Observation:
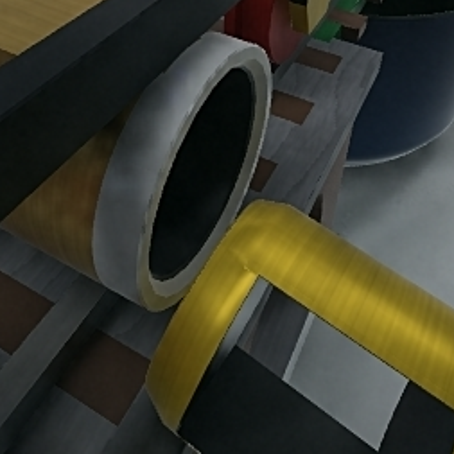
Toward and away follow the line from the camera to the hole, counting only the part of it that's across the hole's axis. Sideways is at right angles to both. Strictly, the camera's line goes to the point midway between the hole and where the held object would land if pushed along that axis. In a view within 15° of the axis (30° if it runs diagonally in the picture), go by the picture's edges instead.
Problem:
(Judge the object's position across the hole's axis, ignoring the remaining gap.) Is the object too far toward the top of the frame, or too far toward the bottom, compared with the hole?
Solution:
Too far toward the bottom

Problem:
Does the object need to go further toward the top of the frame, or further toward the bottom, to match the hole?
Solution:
Further toward the top

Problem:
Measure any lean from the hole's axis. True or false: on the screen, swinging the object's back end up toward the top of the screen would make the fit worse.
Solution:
False

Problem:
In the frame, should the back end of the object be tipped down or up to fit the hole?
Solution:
up

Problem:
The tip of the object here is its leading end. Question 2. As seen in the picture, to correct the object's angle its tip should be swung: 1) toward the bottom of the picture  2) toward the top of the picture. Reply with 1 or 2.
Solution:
1

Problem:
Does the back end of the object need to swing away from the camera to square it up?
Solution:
No

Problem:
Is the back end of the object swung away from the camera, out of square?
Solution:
Yes
